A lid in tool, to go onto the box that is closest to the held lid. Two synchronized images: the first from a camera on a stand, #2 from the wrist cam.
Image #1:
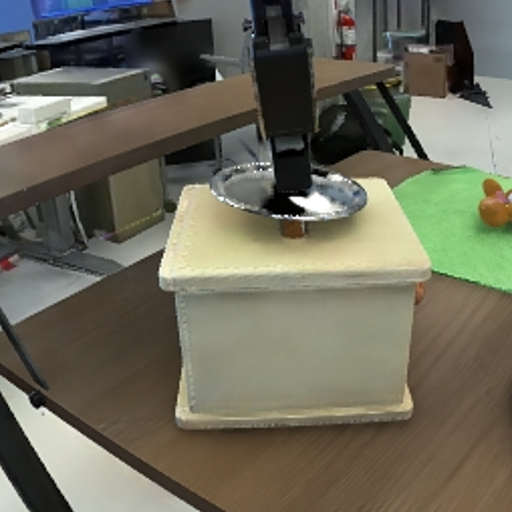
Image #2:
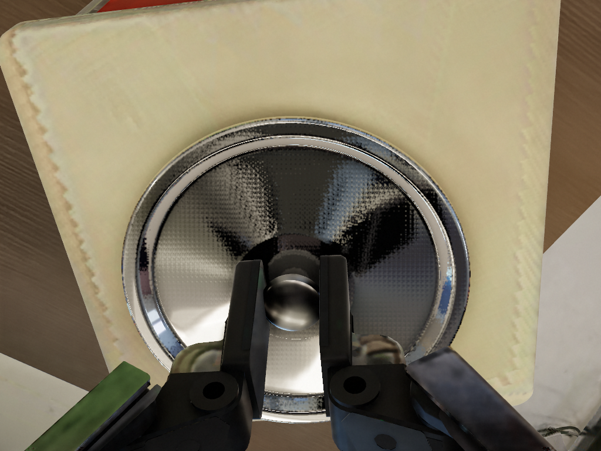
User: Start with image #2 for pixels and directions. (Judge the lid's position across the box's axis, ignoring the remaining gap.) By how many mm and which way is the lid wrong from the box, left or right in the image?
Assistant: 1 mm left
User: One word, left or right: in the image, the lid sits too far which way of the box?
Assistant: left
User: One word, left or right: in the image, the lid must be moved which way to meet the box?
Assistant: right
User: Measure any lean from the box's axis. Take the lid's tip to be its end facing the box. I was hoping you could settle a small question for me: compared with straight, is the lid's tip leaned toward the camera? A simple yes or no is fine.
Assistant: No
